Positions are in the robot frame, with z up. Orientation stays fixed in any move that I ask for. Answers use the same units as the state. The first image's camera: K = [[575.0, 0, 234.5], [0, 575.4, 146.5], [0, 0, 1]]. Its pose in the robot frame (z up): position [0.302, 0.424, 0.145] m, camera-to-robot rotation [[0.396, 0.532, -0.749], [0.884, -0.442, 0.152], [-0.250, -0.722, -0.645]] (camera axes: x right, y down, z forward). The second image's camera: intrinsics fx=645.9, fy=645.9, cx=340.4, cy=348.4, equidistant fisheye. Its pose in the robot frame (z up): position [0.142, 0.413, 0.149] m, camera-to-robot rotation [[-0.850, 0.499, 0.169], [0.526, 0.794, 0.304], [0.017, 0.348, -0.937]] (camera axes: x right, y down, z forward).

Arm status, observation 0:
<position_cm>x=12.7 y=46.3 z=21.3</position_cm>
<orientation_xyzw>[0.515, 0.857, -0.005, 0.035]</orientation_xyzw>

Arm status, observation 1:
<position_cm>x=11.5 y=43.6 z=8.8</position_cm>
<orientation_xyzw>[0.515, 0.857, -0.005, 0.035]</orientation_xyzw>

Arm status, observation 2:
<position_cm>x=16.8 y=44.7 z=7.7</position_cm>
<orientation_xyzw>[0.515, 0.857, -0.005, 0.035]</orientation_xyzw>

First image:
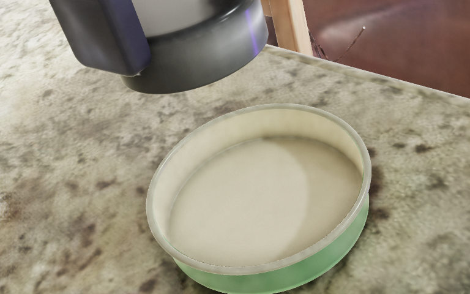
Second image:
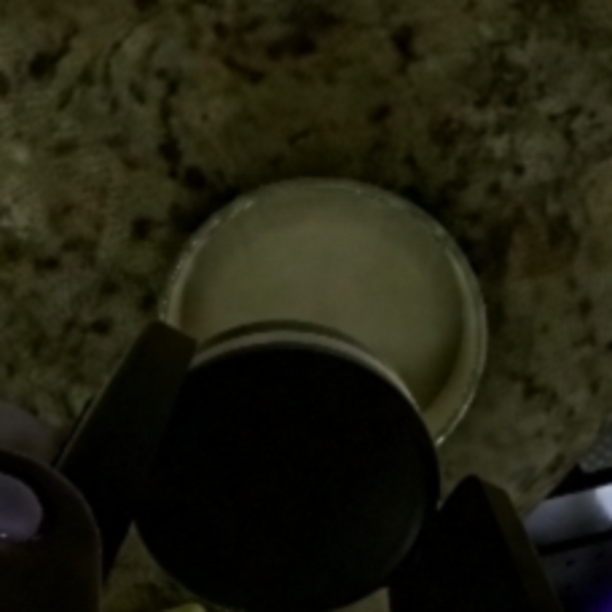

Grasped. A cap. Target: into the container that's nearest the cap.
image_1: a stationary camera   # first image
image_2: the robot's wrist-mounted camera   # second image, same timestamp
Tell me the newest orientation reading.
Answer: [0.515, 0.857, -0.005, 0.035]
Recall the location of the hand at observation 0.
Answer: x=12.7 y=46.3 z=21.3
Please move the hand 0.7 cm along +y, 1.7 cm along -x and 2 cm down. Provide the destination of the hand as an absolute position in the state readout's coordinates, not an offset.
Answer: x=15.1 y=45.4 z=5.7
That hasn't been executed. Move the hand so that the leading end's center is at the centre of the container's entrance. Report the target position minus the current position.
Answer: x=-0.2 y=0.5 z=-5.2
